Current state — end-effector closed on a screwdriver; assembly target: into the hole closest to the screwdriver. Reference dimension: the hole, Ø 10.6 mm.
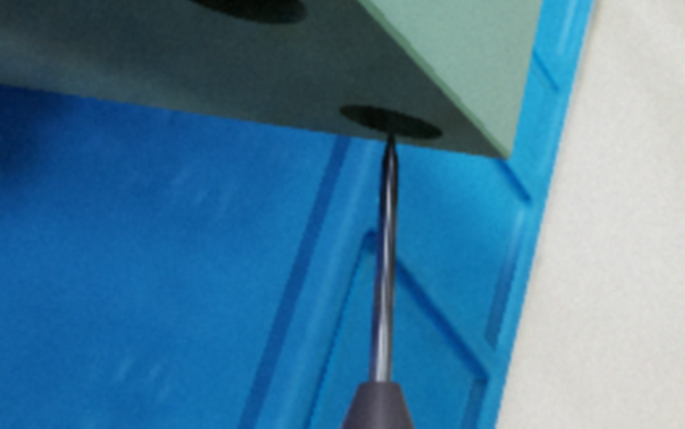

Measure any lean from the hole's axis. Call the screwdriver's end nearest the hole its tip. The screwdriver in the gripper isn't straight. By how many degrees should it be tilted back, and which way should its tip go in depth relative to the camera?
16°, tip toward the camera
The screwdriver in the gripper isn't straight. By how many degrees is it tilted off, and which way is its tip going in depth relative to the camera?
16°, tip away from the camera
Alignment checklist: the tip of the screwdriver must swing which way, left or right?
right
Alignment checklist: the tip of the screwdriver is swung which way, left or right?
left
